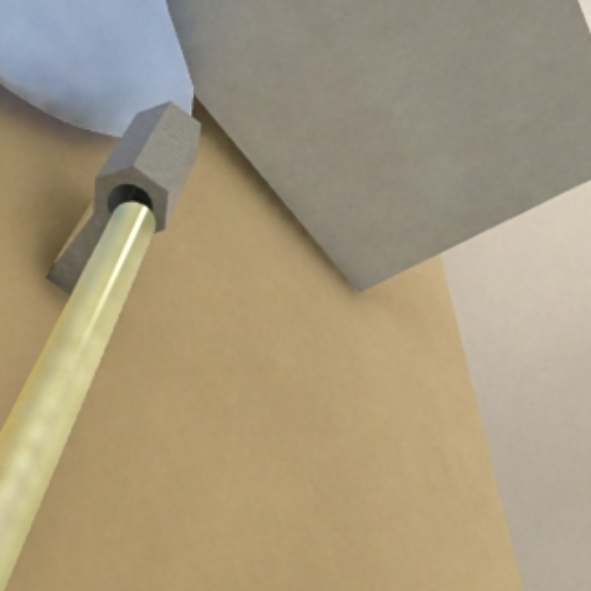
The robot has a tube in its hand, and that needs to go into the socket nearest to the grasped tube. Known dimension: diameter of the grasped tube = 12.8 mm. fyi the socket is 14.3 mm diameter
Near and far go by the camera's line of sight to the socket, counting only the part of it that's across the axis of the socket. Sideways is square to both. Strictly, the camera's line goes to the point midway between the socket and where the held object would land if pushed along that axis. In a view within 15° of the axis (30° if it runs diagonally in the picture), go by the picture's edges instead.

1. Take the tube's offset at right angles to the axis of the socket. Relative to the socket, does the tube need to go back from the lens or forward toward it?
Back from the lens, 4.3 mm.

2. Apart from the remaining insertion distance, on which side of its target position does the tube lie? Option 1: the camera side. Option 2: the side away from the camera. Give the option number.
1

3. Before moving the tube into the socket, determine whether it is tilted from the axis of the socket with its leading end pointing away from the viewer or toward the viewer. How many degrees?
1° away

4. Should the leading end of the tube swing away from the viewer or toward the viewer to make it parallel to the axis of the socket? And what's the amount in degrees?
1° toward

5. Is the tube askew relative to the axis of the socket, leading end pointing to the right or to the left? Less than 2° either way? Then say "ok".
ok
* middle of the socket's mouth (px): (129, 205)
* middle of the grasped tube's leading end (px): (133, 221)
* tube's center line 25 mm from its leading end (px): (113, 266)
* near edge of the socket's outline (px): (139, 186)
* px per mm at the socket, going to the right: 3.3
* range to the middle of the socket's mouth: 27.2 cm
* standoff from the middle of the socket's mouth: 14.1 mm
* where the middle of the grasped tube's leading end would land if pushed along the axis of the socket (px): (145, 199)
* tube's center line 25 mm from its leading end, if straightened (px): (110, 266)
